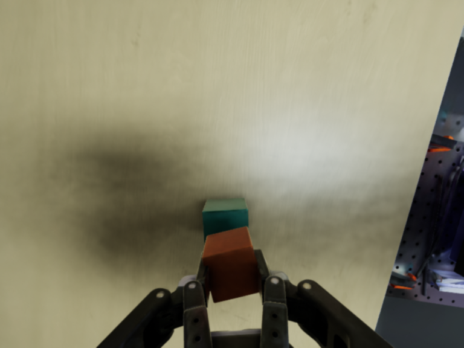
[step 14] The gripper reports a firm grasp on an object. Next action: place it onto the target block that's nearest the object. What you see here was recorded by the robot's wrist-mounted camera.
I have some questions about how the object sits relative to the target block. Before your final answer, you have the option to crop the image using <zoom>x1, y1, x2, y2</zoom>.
<zoom>180, 170, 300, 290</zoom>
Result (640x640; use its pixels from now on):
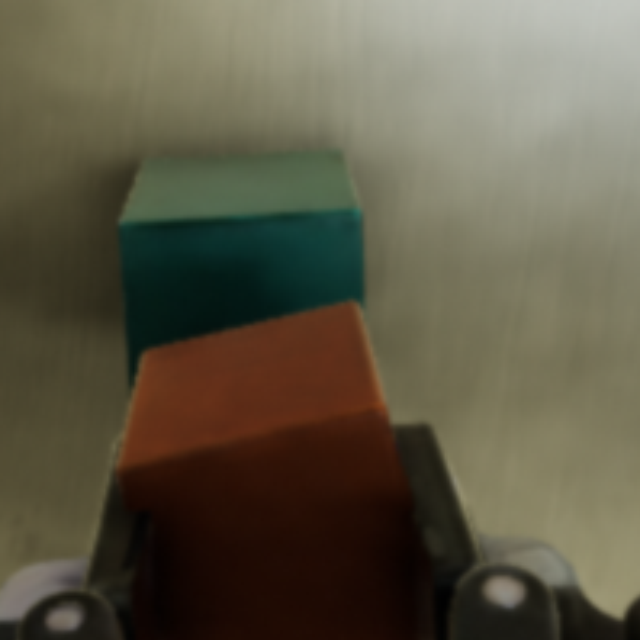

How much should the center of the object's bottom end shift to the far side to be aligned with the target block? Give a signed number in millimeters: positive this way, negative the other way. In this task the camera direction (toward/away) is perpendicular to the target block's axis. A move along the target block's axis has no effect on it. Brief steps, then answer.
Leading end at (273, 424), target block at (245, 330)
Gap along the axis ≈ 32.9 mm
Pushed straight on, it lands at (270, 343)
Its miss has a component of 13.3 px to the far side
Scale that way ≈ 4.56 px/mm
Offset = 13.3 / 4.56 = 2.9 mm
=> -2.9

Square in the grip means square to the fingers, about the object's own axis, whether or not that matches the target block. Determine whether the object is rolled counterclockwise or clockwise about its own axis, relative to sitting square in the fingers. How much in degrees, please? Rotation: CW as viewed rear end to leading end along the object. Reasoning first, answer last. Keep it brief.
Across its leading end, its midline runs from (166, 449) to (381, 399)
Square in the fingers, that would run from (163, 430) to (384, 418)
So it's rolled about 11° counterclockwise
=> 11 deg counterclockwise

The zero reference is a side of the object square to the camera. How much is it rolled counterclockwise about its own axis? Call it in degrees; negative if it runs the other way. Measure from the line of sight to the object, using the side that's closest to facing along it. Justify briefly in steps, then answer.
Across its leading end, its midline runs from (166, 449) to (381, 399)
Square to the camera, that would run from (163, 430) to (384, 417)
So it's rolled about 10° counterclockwise
=> 10

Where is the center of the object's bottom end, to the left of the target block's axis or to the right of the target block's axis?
right

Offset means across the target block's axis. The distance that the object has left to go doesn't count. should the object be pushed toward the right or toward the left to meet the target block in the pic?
toward the left

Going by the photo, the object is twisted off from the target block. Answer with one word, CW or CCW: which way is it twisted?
CCW

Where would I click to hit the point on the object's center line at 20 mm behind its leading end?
(277, 487)

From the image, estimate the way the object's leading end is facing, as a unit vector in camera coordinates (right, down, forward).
[-0.03, -0.12, 0.99]

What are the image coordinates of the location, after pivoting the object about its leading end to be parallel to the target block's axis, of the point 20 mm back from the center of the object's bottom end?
(276, 488)
